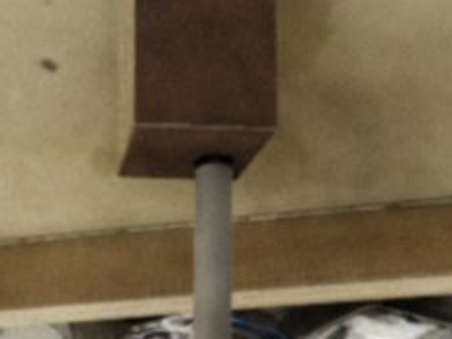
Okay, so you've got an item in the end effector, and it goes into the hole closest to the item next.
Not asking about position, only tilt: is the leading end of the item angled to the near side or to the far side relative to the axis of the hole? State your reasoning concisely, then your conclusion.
If it were straight, the item would be seen about 71° from end-on
It's seen about 66° from end-on
Its back end leans 71 - 66 = 5° to the near side, so its leading end points to the far side
So: Far side
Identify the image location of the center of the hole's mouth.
(213, 161)
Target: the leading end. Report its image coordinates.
(213, 165)
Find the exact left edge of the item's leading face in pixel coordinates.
(195, 166)
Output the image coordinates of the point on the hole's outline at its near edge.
(213, 154)
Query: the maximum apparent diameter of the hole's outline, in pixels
41
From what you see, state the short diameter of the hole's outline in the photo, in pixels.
14
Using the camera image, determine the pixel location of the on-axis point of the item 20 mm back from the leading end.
(213, 251)
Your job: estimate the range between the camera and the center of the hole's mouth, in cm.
17.9 cm
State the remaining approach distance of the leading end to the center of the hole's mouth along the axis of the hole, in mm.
0.8 mm
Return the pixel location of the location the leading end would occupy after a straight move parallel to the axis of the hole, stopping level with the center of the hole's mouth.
(213, 162)
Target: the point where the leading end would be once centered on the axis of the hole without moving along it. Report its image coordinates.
(213, 165)
